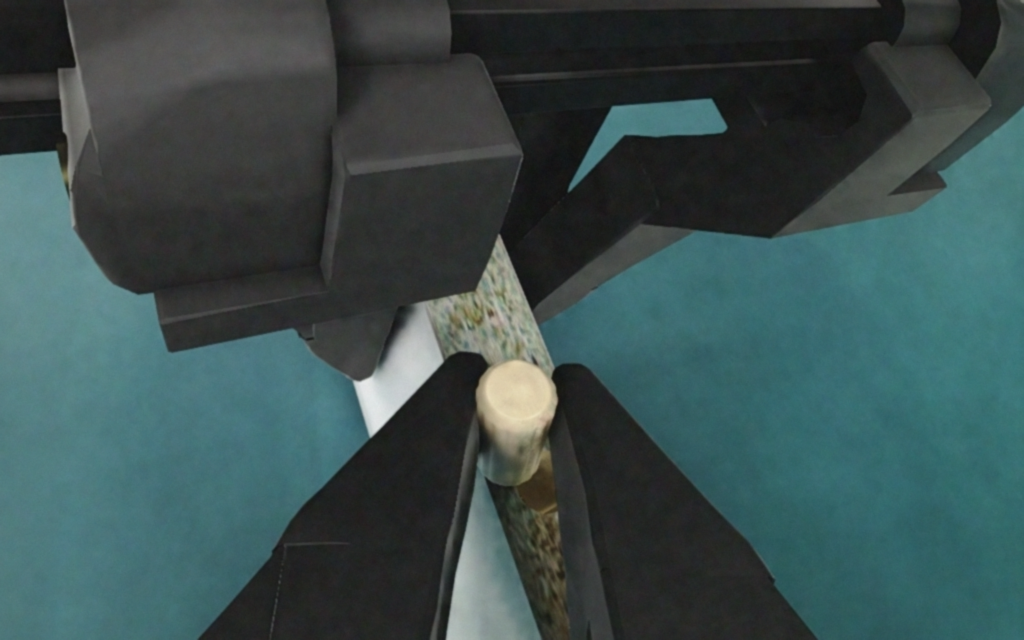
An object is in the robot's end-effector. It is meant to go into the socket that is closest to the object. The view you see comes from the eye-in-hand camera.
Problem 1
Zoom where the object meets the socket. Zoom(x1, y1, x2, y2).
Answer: zoom(370, 280, 730, 640)
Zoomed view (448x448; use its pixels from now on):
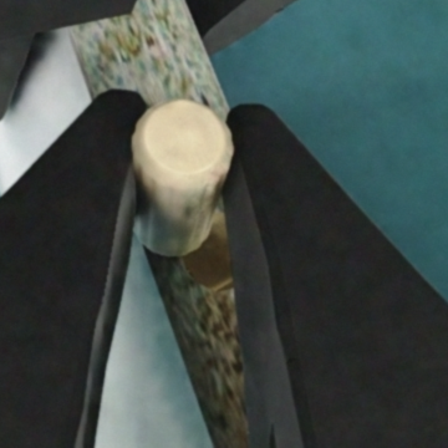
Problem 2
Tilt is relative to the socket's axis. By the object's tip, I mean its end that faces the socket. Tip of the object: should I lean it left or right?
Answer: Left.
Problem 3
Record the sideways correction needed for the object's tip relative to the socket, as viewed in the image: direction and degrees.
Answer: Left, 15°
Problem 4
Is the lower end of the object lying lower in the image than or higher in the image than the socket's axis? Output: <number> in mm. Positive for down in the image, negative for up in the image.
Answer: -1.2
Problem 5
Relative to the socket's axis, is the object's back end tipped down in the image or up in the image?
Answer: down
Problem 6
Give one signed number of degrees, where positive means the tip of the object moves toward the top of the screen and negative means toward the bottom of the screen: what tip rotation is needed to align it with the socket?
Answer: -2
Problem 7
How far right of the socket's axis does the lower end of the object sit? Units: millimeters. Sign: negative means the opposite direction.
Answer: -6.6
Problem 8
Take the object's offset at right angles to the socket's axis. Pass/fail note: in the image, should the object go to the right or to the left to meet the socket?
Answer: To the right
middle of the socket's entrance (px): (218, 250)
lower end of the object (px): (170, 223)
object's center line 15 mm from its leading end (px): (177, 175)
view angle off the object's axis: 16°
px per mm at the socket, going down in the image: 9.3
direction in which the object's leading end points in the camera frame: [-0.05, 0.44, 0.89]
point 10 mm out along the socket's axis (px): (254, 223)
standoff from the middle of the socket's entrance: 3.8 mm
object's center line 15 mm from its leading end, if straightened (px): (222, 172)
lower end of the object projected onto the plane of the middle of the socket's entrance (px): (159, 233)
